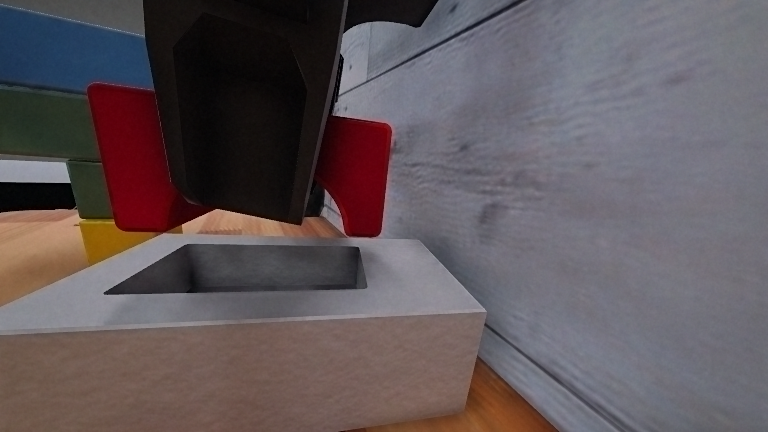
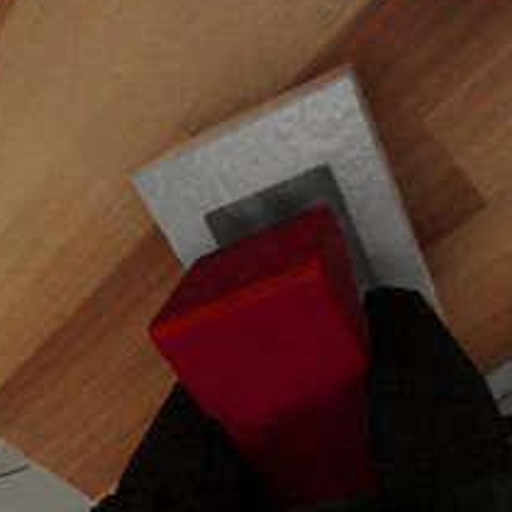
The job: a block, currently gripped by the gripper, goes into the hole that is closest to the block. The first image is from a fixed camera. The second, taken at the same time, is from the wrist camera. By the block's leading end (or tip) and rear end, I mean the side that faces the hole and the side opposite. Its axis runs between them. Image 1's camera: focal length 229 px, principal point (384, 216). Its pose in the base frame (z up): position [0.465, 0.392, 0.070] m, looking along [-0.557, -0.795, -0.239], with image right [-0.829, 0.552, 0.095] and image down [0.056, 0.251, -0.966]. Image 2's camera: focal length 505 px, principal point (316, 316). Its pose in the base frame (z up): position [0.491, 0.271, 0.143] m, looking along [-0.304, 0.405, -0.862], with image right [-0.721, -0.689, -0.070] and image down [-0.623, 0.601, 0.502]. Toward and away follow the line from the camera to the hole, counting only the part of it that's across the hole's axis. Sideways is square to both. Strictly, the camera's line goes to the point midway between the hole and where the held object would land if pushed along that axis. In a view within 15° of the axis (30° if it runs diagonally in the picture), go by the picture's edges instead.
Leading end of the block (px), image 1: (277, 220)
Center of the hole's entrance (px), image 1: (267, 263)
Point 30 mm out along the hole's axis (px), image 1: (264, 166)
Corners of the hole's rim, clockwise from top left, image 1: (99, 295), (186, 243), (358, 246), (368, 289)
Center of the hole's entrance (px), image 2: (318, 302)
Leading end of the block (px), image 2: (321, 344)
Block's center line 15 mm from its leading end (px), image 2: (318, 386)
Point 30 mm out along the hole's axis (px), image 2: (307, 377)
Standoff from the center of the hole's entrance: 14 mm
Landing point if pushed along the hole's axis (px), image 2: (325, 312)
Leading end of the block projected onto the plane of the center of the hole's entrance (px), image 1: (278, 262)
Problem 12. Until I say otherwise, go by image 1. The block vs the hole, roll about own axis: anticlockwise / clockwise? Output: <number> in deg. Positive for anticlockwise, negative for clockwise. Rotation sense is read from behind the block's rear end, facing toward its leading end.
1.3
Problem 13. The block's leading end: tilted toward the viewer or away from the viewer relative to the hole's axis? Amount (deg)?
0.5° toward
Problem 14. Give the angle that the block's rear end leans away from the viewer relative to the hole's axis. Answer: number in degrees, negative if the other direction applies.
0.5
